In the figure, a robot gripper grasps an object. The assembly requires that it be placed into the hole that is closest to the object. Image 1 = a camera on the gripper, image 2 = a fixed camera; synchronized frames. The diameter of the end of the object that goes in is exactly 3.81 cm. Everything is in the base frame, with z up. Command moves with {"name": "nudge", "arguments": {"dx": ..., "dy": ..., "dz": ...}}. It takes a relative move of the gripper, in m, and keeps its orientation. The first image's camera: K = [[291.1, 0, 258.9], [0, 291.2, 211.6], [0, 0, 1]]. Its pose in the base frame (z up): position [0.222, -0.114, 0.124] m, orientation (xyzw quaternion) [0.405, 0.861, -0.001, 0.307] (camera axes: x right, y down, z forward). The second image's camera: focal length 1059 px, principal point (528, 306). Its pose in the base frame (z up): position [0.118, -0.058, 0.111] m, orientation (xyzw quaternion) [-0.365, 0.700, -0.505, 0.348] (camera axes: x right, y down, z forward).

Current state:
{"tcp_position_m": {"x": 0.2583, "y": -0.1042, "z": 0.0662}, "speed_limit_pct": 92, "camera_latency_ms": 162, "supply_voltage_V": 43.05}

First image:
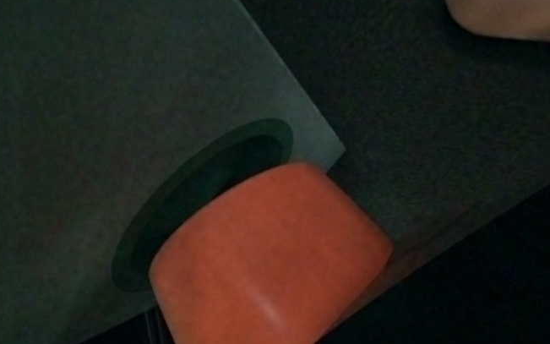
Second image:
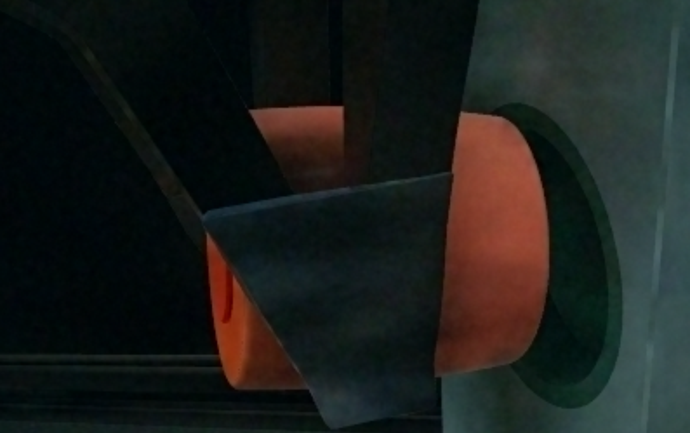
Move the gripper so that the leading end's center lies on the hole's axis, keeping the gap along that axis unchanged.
{"name": "nudge", "arguments": {"dx": 0.0057, "dy": 0.0000, "dz": -0.0051}}
